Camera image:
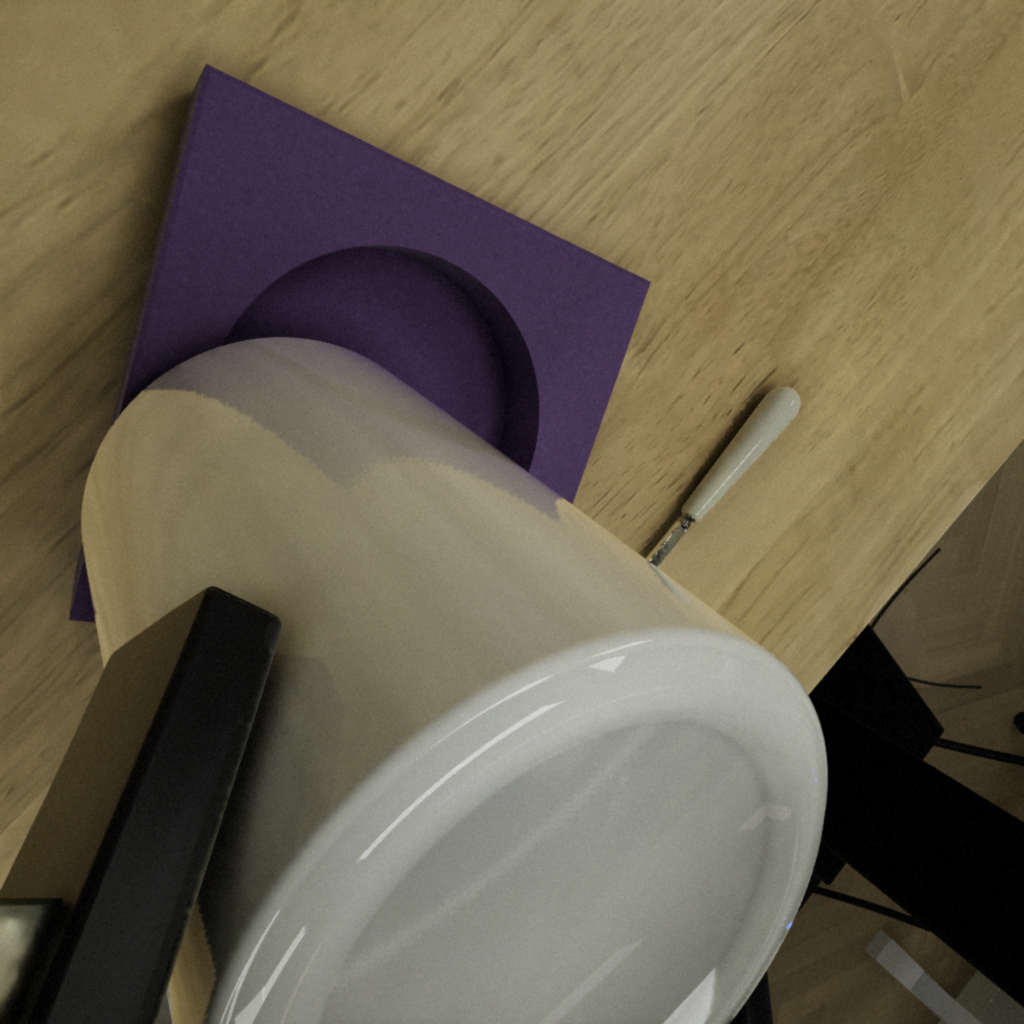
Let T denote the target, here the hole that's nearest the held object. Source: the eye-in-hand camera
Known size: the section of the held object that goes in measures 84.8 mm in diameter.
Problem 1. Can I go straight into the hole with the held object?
Not yet. Swing the held object's back end 2° up in the image, pivoting on its leading end. Shift the held object 27.1 mm right and 18.0 mm up in the image. Then slide it straight in.
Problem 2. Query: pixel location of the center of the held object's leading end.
[286, 518]
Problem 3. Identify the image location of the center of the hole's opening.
[388, 430]
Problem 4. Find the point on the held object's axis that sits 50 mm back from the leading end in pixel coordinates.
[348, 609]
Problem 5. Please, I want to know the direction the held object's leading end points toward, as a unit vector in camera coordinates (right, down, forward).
[-0.47, -0.32, 0.82]
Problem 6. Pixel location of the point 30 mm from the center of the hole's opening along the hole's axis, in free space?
[433, 458]
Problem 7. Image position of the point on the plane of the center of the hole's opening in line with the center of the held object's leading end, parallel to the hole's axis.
[284, 515]
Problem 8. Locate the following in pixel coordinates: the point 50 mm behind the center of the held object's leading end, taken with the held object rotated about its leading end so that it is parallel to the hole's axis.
[341, 602]
